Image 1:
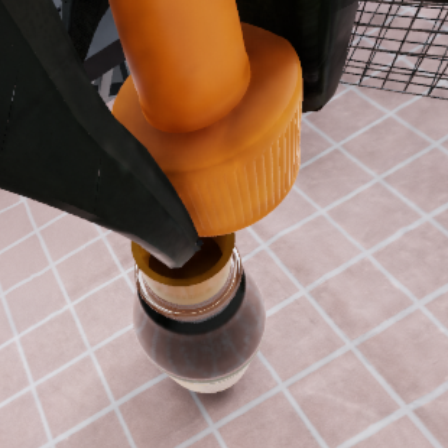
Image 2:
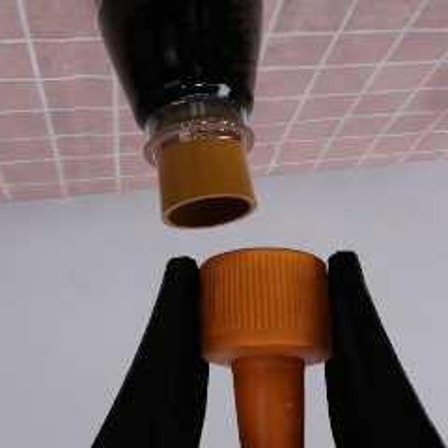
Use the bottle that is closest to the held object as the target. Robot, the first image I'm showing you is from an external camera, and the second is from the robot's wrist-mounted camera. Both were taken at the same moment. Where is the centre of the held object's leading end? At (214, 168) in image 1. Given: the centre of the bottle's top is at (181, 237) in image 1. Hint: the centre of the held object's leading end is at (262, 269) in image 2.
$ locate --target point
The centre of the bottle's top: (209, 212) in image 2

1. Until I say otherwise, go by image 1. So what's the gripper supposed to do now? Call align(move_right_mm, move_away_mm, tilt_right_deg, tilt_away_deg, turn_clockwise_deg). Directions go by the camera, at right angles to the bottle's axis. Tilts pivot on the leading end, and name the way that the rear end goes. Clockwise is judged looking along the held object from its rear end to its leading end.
align(-8.8, -6.5, 10, 2, 0)
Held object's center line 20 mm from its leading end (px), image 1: (191, 90)
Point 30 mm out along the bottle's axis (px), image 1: (163, 152)
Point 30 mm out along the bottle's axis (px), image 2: (227, 338)
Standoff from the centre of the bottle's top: 16 mm
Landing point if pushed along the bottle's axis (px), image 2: (251, 206)
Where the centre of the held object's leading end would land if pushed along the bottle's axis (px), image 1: (215, 210)
